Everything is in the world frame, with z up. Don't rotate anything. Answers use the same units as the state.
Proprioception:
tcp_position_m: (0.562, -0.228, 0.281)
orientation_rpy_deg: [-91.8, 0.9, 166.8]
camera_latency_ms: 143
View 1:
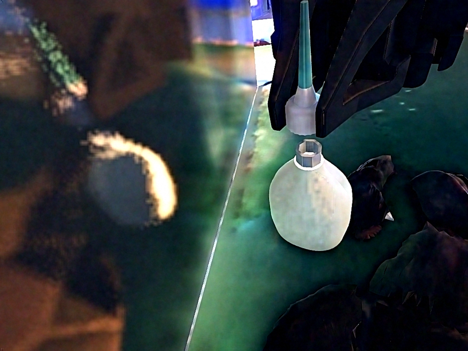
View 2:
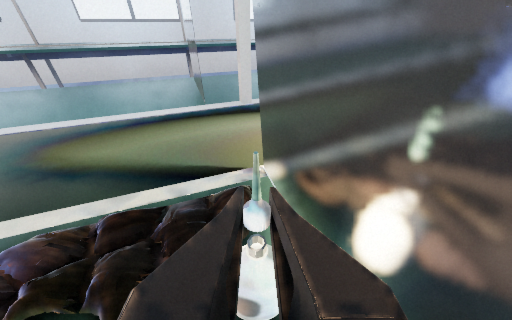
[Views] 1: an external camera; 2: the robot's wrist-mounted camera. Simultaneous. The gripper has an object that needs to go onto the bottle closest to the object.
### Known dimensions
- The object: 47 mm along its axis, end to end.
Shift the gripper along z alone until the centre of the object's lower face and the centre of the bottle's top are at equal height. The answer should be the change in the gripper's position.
(0.000, 0.000, -0.017)
